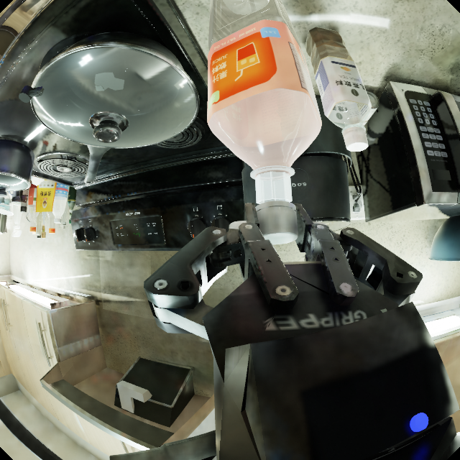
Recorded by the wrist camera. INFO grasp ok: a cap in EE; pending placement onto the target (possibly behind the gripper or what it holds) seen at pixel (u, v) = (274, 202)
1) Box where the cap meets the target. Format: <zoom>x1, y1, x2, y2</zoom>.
<zoom>230, 170, 330, 270</zoom>
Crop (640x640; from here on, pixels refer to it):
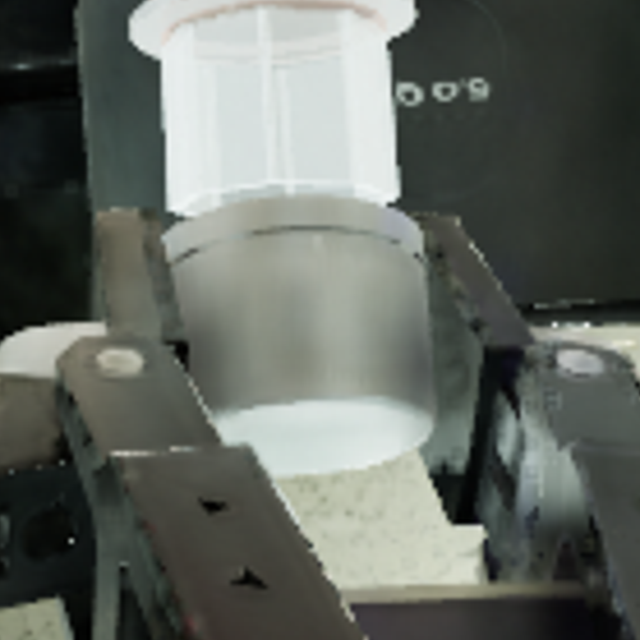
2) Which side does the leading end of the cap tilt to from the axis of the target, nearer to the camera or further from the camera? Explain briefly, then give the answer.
If it were straight, the cap would be seen about 81° from end-on
It's seen about 65° from end-on
Its tail end leans 81 - 65 = 16° nearer to the camera, so its leading end points further from the camera
Answer: Further
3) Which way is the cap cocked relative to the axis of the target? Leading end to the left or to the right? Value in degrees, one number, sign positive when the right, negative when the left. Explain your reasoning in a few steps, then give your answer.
Leading end at [286, 250]
20 mm back along its center line: [300, 413]
If it were straight, that would be at [295, 421]
The difference has a component of 5.0 px to the right
At about 8.76 px/mm, that's 5.0 / 8.76 = 0.6 mm
Its tail end leans asin(0.6 / 20) = 2° that way, so its leading end points to the left
Answer: -2
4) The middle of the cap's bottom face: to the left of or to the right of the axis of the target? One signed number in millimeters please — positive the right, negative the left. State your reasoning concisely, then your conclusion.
Leading end at [286, 250], target at [281, 204]
Gap along the axis ≈ 4.8 mm
Pushed straight on, it lands at [284, 209]
Its miss has a component of 2.2 px to the right
Scale that way ≈ 8.56 px/mm
Offset = 2.2 / 8.56 = 0.3 mm
Answer: +0.3
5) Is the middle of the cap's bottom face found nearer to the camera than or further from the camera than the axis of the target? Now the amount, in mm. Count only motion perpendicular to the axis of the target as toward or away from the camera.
Can't tell exactly from this view: probably between 3.0 mm nearer and 10.0 mm further. I'd look again from closer, or from another side.
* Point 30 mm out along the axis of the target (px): [294, 466]
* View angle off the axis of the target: 79°
